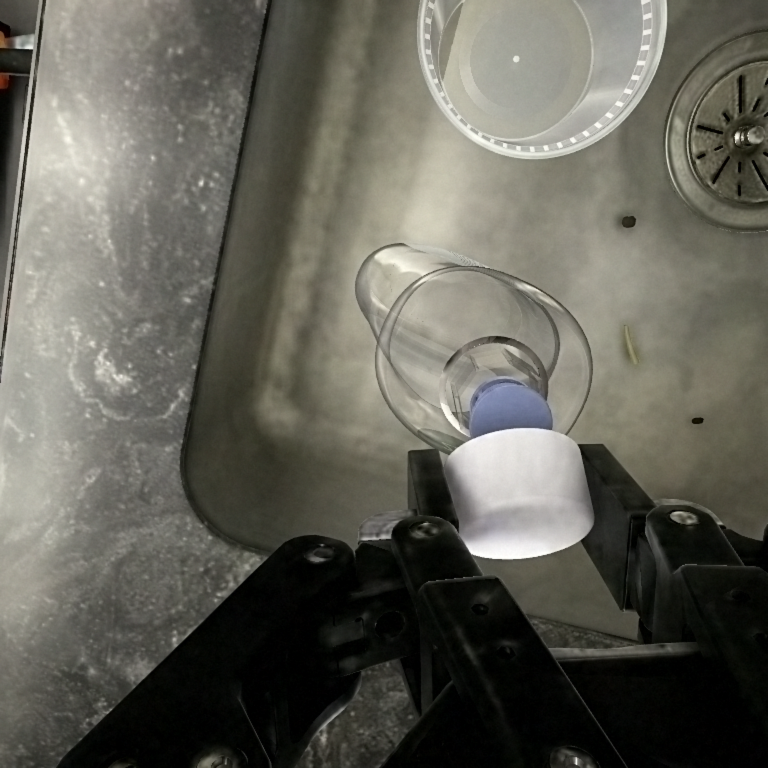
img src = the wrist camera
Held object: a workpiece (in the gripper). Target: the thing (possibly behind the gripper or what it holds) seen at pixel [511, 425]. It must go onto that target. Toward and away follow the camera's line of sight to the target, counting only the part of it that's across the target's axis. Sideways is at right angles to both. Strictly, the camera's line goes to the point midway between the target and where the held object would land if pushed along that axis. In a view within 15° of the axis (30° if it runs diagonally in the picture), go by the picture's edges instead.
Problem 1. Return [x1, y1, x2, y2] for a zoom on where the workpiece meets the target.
[350, 340, 640, 630]
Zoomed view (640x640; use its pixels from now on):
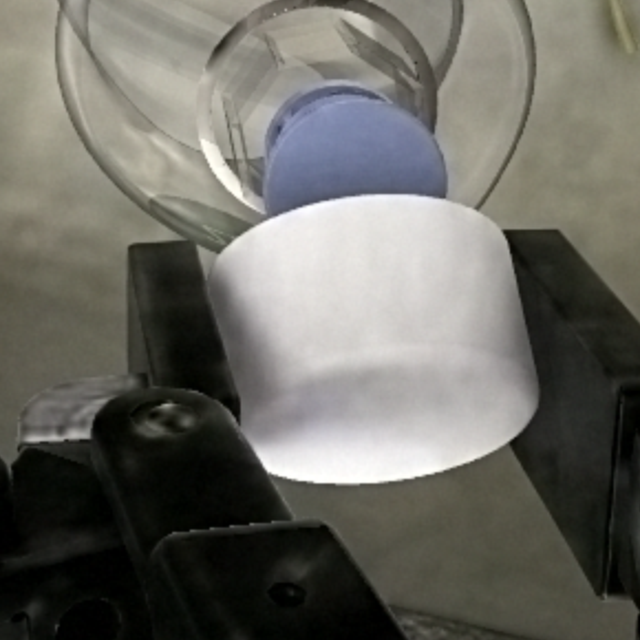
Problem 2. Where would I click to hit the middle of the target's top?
(355, 188)
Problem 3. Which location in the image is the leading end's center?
(355, 272)
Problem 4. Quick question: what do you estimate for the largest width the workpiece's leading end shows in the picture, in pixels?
305
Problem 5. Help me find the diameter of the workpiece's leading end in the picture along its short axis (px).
143
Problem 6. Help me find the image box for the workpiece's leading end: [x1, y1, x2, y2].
[205, 192, 507, 340]
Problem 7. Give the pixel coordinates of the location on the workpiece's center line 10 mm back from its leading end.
(370, 358)
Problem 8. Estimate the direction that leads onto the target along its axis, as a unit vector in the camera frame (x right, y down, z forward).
[0.02, -0.25, 0.97]
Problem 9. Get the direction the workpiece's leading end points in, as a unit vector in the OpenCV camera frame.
[-0.05, -0.81, 0.58]
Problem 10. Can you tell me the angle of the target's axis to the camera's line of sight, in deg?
20
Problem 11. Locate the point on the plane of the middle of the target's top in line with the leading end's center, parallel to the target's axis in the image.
(341, 238)
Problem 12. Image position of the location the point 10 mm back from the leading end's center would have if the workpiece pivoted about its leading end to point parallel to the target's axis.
(371, 308)
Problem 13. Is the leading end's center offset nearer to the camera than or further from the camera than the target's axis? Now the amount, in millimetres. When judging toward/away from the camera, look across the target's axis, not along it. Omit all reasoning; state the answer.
5 mm further
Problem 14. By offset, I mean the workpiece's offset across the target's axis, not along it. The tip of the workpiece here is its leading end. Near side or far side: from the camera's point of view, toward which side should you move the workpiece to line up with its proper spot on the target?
Near side
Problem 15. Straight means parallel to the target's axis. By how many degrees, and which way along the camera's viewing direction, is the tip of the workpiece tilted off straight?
38° toward the camera
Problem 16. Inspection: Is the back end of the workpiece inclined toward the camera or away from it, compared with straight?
The back end is inclined 38° away from the camera.
